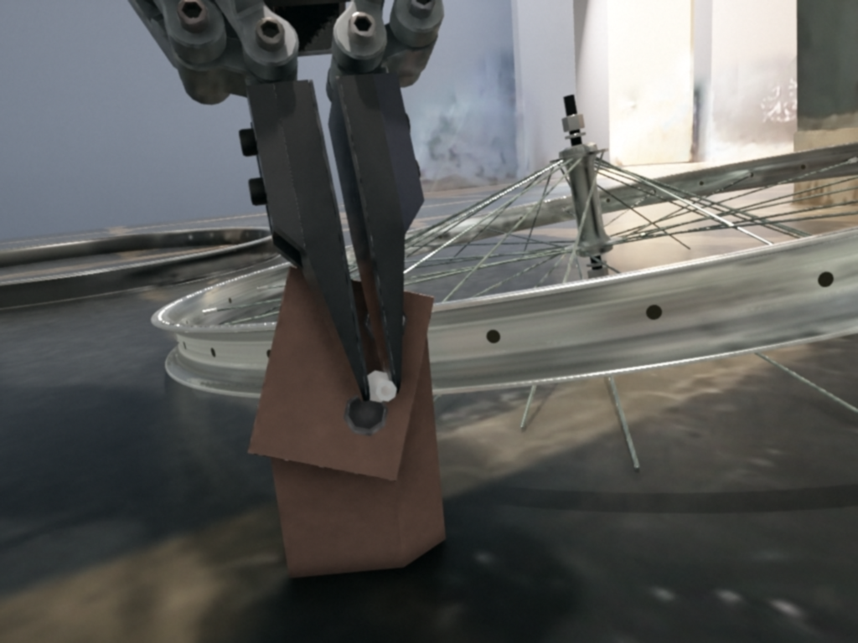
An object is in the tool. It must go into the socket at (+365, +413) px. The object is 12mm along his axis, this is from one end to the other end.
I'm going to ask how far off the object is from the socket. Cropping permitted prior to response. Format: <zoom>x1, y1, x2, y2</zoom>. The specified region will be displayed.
<zoom>270, 300, 440, 470</zoom>
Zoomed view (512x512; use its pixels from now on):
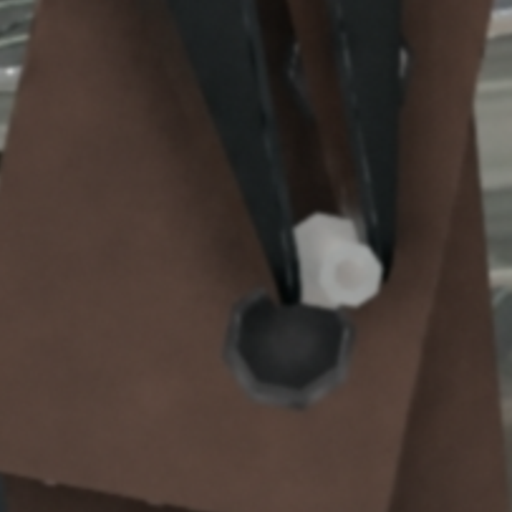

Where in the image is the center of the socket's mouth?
(289, 343)

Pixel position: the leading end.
(321, 259)

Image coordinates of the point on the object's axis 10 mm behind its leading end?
(344, 271)

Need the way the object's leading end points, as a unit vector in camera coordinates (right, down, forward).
[-0.22, 0.03, 0.98]

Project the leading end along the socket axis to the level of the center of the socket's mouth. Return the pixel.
(318, 243)

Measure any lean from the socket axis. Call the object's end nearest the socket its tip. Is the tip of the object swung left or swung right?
It's swung left.

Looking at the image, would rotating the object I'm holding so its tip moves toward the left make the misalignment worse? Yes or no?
Yes

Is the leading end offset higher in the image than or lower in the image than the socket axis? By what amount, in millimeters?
7.6 mm higher
